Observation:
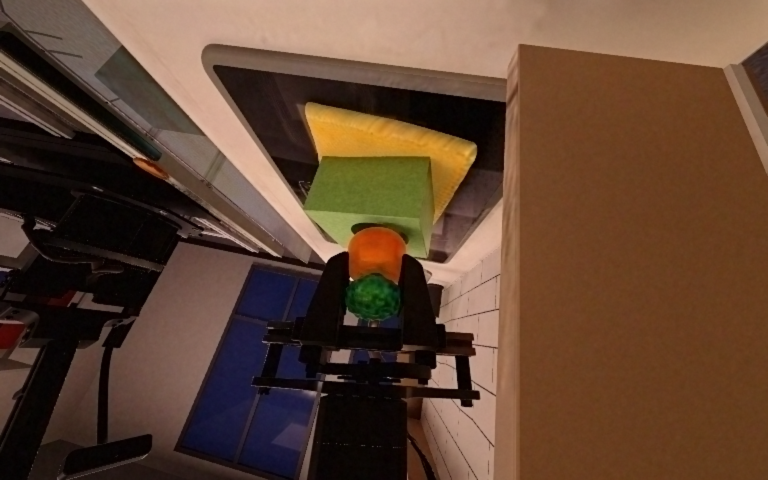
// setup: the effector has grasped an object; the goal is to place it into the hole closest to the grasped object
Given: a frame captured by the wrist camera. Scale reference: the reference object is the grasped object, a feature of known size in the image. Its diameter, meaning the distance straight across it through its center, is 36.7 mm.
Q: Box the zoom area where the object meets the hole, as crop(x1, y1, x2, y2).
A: crop(290, 200, 460, 370)
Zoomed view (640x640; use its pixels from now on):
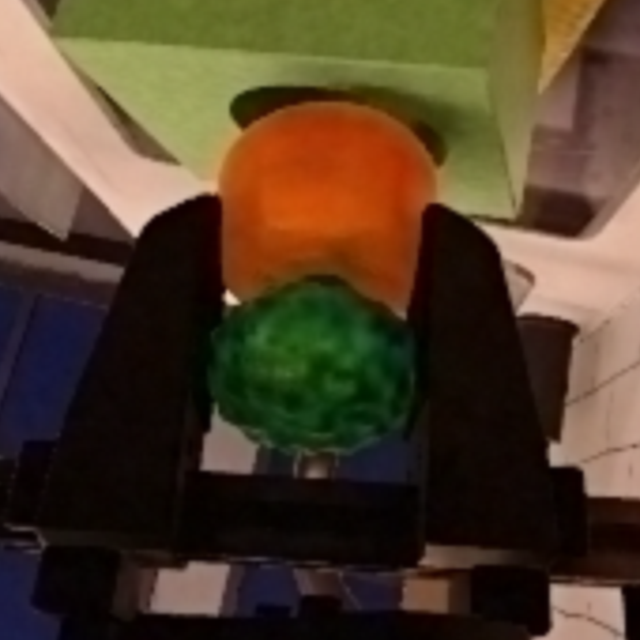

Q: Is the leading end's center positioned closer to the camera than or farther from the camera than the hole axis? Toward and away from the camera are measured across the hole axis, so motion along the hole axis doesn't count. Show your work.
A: Leading end at (330, 164), hole at (338, 135)
Gap along the axis ≈ 8.2 mm
Pushed straight in, it lands at (341, 121)
Its miss has a component of 15.0 px closer to the camera
Scale that way ≈ 2.08 px/mm
Offset = 15.0 / 2.08 = 7.2 mm
Answer: closer

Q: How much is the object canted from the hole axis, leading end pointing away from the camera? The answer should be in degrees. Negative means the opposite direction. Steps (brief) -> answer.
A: If it were straight, the object would be seen about 71° from end-on
It's seen about 50° from end-on
Its back end leans 71 - 50 = 21° closer to the camera, so its leading end points farther from the camera
Answer: +21

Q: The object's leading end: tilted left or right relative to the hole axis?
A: left
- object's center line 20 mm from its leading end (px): (324, 262)
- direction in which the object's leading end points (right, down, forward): [0.03, -0.76, 0.65]
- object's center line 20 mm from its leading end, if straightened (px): (304, 277)
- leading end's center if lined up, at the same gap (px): (328, 177)
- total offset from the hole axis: 7.2 mm
